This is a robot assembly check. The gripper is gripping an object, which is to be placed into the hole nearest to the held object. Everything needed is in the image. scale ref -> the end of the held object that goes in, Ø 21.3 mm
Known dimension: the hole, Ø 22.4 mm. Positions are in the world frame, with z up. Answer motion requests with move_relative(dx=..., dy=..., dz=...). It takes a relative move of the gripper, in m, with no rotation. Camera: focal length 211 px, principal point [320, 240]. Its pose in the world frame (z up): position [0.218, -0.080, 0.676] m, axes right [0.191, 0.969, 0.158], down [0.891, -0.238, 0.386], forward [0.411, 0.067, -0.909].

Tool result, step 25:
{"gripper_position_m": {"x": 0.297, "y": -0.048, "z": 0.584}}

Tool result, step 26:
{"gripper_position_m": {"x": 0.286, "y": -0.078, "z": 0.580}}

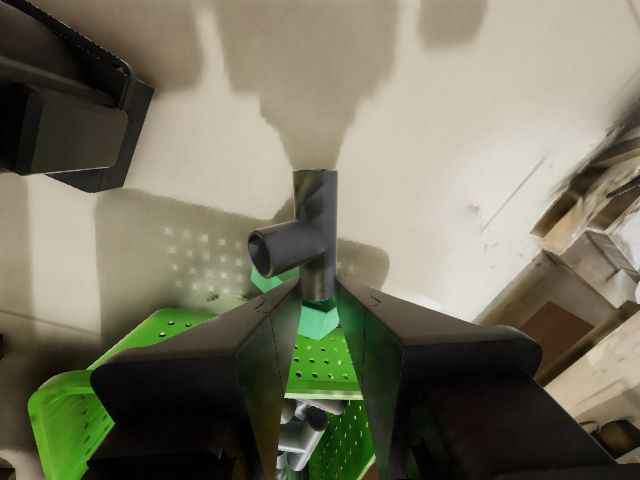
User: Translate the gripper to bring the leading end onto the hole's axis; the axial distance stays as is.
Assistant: move_relative(dx=0.000, dy=0.001, dz=-0.005)

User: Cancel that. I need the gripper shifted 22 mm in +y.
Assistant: move_relative(dx=0.000, dy=0.022, dz=0.000)

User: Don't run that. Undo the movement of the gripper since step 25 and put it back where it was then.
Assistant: move_relative(dx=0.011, dy=0.030, dz=0.004)
